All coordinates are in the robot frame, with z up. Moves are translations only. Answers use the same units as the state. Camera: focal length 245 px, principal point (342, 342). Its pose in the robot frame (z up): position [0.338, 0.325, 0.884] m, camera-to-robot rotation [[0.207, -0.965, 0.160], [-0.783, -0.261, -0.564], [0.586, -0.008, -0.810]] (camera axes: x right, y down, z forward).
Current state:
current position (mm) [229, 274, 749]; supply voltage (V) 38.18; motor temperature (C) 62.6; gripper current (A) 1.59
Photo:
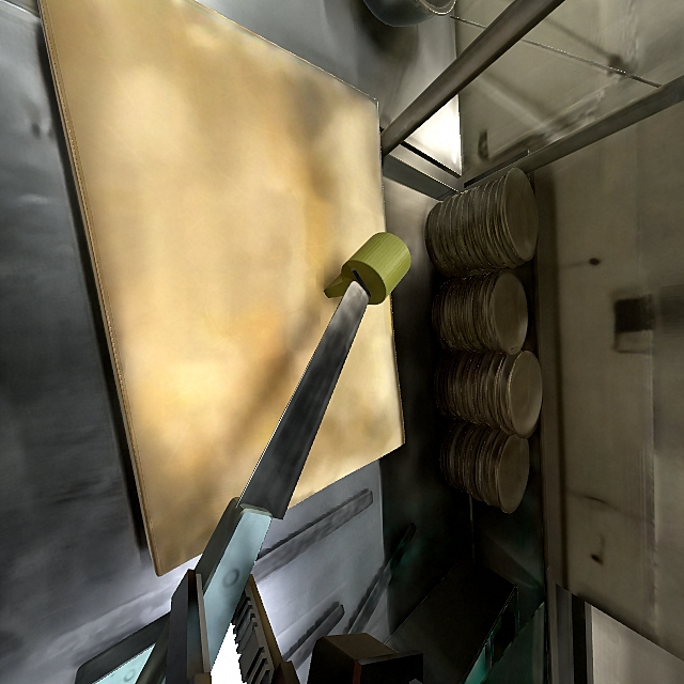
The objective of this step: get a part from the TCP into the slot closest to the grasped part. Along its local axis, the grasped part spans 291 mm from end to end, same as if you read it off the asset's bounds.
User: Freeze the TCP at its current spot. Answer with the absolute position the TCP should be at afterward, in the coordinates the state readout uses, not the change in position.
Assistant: [229, 274, 749]
